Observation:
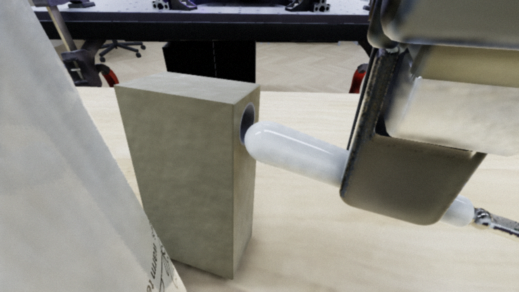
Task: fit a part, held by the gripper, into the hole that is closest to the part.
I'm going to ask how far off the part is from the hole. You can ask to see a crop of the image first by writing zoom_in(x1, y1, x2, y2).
zoom_in(170, 20, 380, 230)
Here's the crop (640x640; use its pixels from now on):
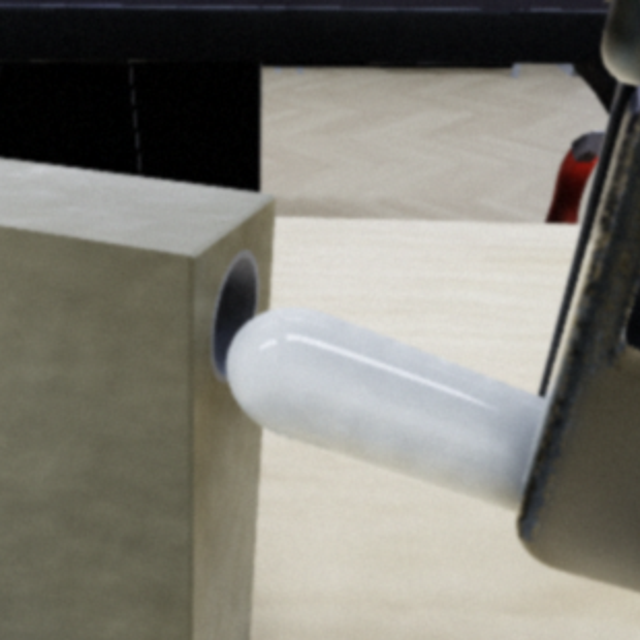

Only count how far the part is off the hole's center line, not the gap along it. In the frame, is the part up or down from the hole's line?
It's down from the line in the frame.

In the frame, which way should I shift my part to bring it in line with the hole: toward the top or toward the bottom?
top

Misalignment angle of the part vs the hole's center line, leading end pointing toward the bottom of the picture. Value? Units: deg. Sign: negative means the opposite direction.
-9

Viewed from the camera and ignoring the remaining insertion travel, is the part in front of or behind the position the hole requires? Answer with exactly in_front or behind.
in_front

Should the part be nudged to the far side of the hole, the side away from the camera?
Yes

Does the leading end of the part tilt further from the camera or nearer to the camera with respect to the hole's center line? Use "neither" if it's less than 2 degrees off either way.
neither

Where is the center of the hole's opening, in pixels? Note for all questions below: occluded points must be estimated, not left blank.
[236, 316]

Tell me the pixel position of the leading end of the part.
[232, 347]

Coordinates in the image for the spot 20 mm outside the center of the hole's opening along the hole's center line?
[411, 348]

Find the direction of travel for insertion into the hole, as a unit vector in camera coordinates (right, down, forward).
[-0.95, -0.19, 0.24]

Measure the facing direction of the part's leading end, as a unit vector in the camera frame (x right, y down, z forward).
[-0.92, -0.33, 0.22]

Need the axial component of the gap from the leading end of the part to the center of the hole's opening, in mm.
2.8 mm

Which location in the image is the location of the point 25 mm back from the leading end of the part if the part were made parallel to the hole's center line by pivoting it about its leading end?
[483, 395]

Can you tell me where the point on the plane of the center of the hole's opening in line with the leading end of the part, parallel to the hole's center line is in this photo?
[206, 342]
